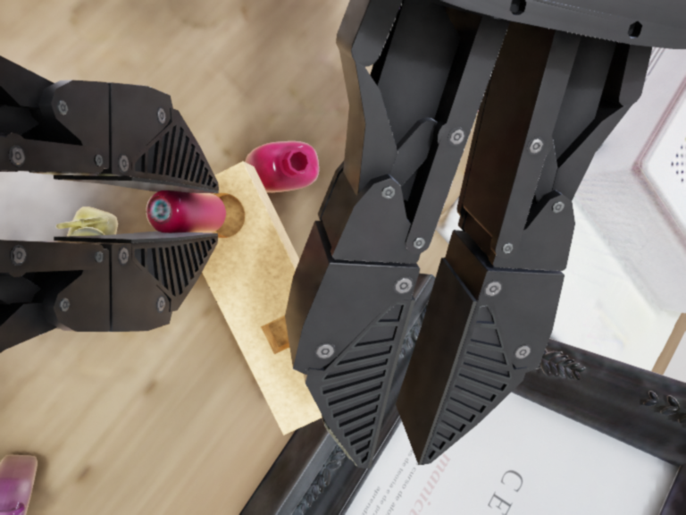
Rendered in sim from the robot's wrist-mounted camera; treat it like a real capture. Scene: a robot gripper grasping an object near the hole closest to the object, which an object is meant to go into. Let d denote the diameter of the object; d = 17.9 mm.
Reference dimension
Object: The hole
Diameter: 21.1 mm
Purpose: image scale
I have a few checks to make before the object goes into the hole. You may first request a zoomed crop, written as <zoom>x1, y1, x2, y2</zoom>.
<zoom>150, 140, 300, 290</zoom>
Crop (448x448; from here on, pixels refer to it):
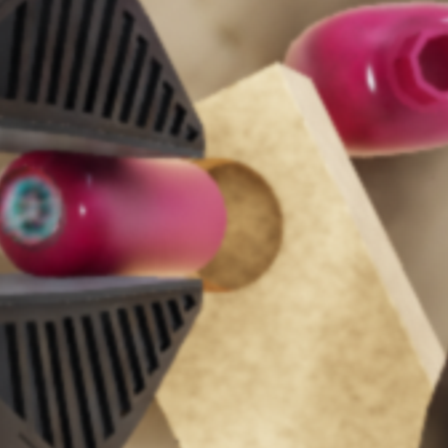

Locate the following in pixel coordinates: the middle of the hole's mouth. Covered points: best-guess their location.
(217, 225)

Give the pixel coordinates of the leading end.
(175, 217)

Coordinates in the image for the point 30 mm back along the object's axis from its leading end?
(61, 214)

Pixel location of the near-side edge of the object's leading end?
(228, 219)

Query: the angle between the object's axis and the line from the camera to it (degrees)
29.6°

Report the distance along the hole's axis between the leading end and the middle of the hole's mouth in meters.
0.0054 m

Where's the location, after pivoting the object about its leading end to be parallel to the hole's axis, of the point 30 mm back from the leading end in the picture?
(108, 215)

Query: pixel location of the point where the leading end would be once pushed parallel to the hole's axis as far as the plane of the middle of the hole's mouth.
(185, 218)

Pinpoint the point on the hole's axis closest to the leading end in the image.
(207, 225)

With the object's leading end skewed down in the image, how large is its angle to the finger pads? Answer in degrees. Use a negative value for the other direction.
-0.1

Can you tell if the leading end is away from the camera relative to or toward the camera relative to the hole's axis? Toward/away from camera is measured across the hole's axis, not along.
away

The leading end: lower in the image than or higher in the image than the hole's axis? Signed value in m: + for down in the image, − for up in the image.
-0.0010

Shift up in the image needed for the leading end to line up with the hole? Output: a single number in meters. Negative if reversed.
-0.0010

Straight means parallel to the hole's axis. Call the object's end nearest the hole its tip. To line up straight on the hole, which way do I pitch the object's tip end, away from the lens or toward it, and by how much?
Away from the lens, 12.7°

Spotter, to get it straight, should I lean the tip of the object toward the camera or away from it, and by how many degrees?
Away from the camera, 12.7°
